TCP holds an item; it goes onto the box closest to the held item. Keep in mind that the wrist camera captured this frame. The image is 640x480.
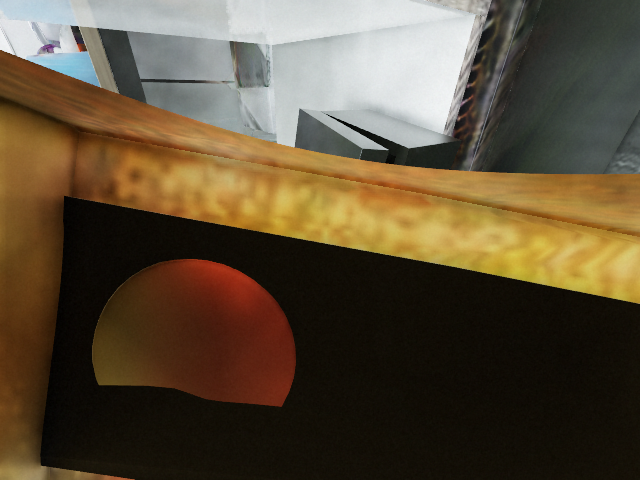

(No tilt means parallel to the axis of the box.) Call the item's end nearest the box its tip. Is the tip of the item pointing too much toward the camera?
Yes
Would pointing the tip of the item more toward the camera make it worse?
Yes
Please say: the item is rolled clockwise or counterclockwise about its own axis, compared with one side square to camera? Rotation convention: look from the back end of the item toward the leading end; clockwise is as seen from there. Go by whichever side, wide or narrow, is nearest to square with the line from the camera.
Clockwise
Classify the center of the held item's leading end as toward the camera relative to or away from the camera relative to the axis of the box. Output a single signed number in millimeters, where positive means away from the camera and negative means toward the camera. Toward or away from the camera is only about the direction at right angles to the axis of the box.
1.0
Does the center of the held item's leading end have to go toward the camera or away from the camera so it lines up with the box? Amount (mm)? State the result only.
Toward, 1.0 mm
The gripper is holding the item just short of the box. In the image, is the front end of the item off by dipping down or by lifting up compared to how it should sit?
down
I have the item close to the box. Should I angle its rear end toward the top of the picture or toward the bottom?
Bottom
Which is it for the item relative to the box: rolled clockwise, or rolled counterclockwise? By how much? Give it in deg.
0°
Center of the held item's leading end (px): (333,190)
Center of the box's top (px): (346,188)
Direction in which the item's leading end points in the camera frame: [0.89, -0.11, 0.44]
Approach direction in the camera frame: [0.83, -0.28, 0.49]
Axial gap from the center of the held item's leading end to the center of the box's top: 13.2 mm
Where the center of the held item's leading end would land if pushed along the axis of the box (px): (345,187)
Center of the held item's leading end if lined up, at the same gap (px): (334,191)
